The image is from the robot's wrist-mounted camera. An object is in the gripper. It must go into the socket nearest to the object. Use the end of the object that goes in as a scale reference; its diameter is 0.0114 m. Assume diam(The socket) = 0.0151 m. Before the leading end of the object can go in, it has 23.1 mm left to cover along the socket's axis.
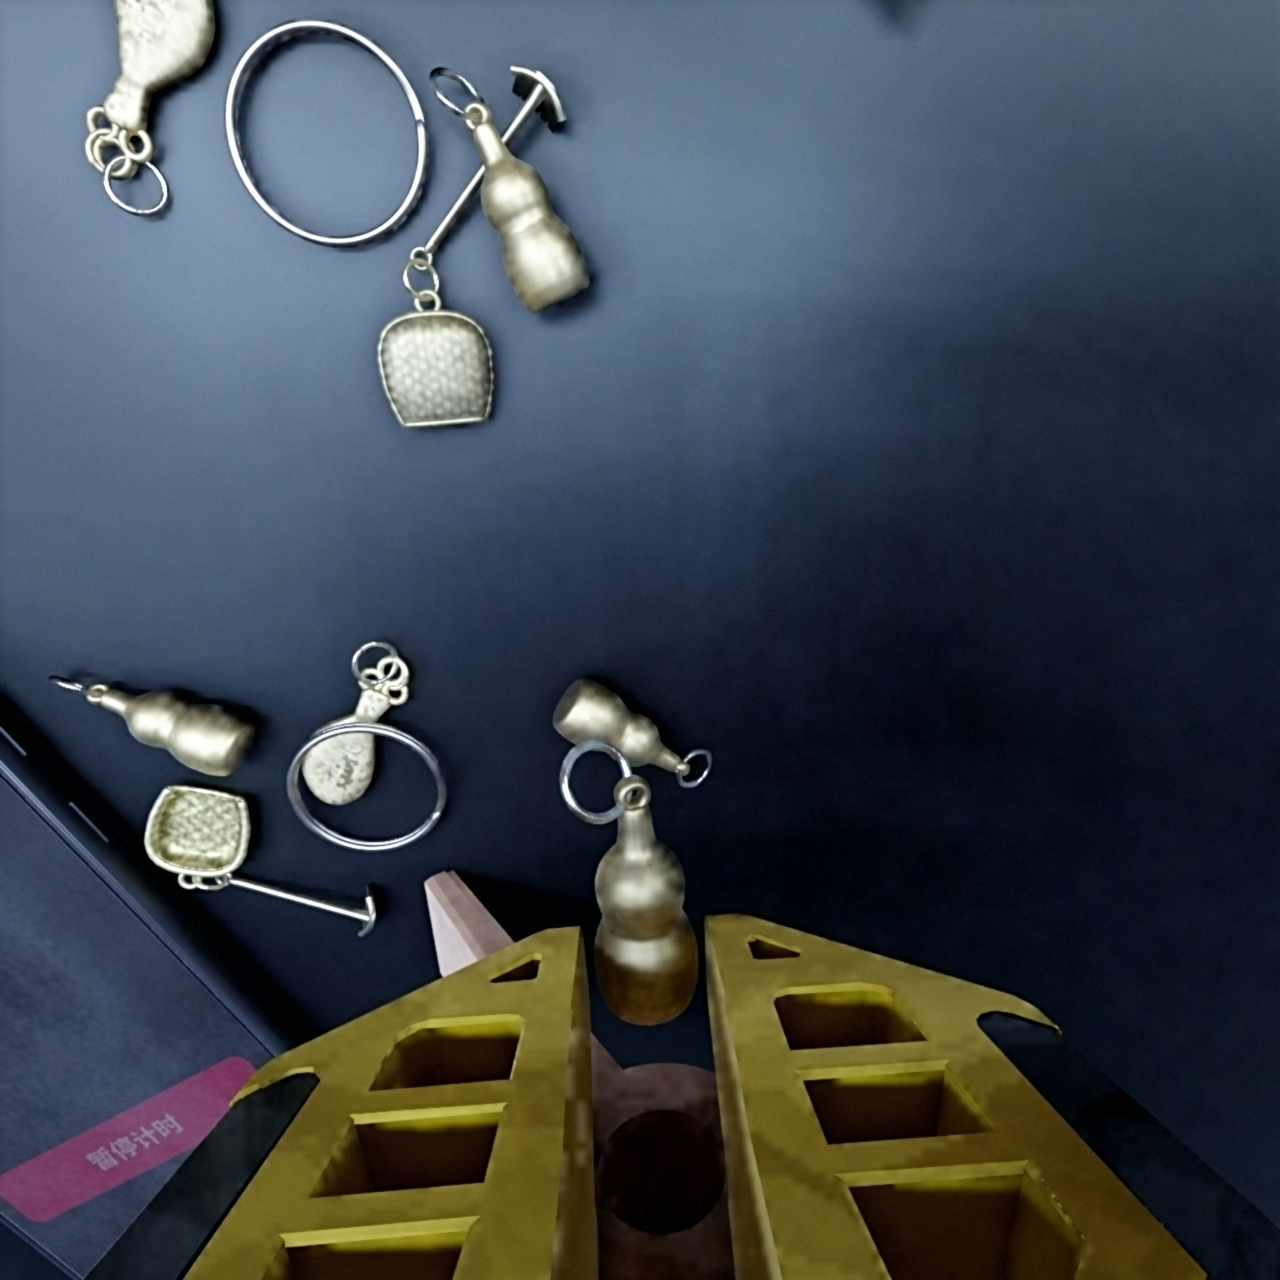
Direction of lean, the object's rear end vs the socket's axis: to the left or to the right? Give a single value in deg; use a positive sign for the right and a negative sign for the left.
-1
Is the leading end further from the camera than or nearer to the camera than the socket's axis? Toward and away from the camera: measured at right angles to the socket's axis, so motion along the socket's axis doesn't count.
further
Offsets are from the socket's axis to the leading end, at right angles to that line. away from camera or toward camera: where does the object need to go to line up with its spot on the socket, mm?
toward camera, 2.6 mm
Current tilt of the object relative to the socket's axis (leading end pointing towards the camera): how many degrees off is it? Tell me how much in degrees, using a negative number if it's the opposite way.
+1
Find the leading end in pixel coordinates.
x=649, y=994
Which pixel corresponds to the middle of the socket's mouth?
x=661, y=1166
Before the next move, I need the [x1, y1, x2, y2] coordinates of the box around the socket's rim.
[597, 1109, 725, 1234]
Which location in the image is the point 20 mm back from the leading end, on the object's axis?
x=636, y=839
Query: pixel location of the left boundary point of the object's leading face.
x=602, y=998
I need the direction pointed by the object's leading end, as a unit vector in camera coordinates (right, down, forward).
[0.07, 0.95, 0.30]
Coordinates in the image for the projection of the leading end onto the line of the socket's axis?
x=650, y=1012
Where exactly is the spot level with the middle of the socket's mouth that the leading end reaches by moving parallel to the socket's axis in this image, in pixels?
x=660, y=1146
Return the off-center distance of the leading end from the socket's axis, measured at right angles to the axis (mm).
2.6
